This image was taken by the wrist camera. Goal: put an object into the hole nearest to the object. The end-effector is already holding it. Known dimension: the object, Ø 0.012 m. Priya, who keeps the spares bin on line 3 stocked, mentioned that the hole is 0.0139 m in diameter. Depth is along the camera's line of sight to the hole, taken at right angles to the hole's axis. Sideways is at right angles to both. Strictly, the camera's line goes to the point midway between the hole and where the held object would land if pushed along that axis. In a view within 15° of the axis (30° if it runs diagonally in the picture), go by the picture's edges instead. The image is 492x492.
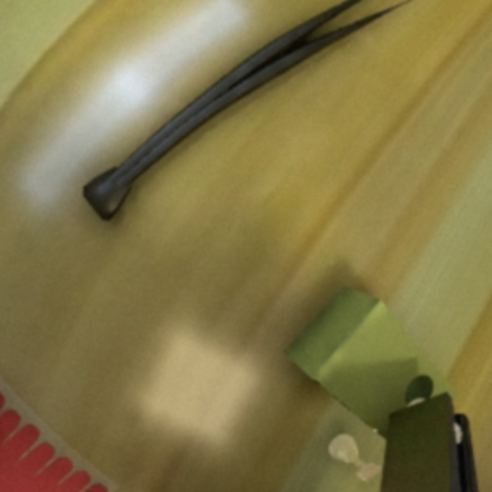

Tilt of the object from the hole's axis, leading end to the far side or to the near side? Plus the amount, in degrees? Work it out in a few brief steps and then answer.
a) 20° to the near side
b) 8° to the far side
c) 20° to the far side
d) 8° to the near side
If it were straight, the object would be seen about 49° from end-on
It's seen about 41° from end-on
Its tail end leans 49 - 41 = 8° to the near side, so its leading end points to the far side
Final answer: b
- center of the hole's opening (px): (419, 391)
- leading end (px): (417, 413)
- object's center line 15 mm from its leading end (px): (441, 428)
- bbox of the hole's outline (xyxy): [405, 374, 433, 408]
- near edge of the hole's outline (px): (408, 384)
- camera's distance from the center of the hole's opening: 15.2 cm
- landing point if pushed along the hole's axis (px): (411, 409)
